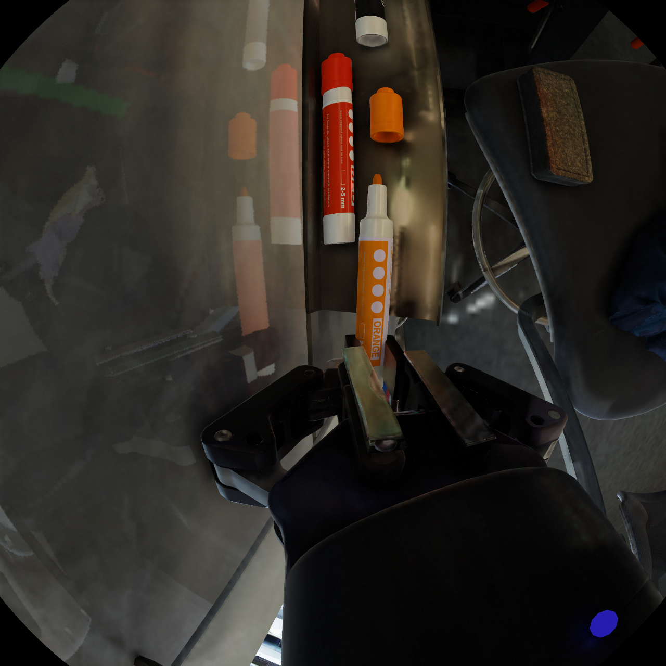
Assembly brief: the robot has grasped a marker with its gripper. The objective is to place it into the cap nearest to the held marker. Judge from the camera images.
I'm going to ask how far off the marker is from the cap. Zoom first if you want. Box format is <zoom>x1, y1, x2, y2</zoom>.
<zoom>300, 100, 430, 230</zoom>
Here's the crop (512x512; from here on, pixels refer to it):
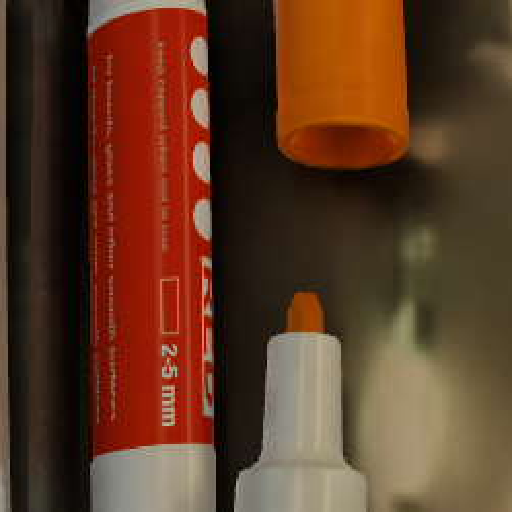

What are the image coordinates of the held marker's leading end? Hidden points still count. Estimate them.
(305, 293)

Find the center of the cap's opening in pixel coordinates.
(343, 146)

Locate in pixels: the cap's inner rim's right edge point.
(396, 147)

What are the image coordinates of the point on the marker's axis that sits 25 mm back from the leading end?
(305, 477)

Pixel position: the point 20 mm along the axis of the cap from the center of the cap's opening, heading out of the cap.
(348, 278)

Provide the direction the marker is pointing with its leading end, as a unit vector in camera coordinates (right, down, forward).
[0.01, -0.97, -0.26]

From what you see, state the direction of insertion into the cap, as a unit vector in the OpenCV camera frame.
[-0.01, -0.97, -0.26]

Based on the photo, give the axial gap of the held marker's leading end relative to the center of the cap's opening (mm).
23 mm

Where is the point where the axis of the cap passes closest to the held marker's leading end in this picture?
(349, 300)

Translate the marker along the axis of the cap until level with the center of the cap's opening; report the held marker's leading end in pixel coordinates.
(300, 137)

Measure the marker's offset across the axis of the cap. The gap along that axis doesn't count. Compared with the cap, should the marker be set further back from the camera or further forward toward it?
Further back

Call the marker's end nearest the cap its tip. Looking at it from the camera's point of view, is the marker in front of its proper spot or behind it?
front

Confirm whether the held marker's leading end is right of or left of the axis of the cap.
Left

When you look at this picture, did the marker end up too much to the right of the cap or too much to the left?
left
